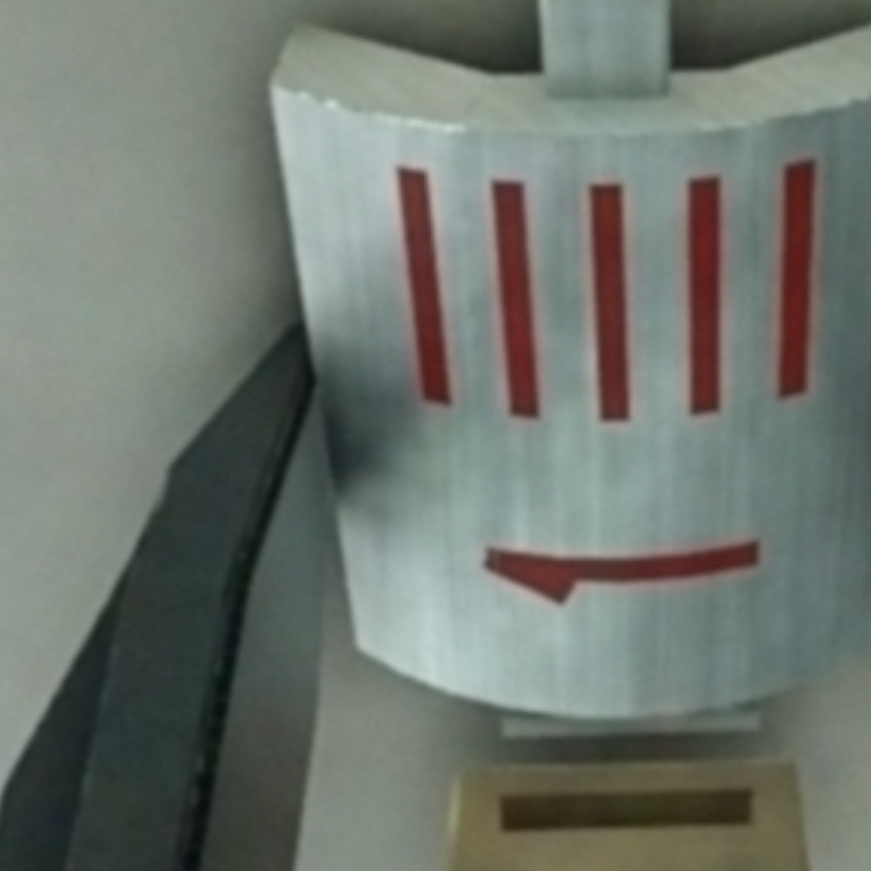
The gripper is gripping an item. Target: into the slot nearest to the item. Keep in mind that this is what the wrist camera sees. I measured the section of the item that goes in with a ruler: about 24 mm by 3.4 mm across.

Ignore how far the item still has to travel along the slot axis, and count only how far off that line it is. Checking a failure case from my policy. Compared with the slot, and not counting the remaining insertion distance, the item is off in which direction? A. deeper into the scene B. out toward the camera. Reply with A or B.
A
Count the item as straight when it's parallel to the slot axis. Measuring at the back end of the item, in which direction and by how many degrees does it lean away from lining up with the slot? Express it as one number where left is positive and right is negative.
+1.6°
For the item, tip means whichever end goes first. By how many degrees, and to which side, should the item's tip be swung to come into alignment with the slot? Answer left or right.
1.6 degrees, left
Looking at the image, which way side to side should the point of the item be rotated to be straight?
Left
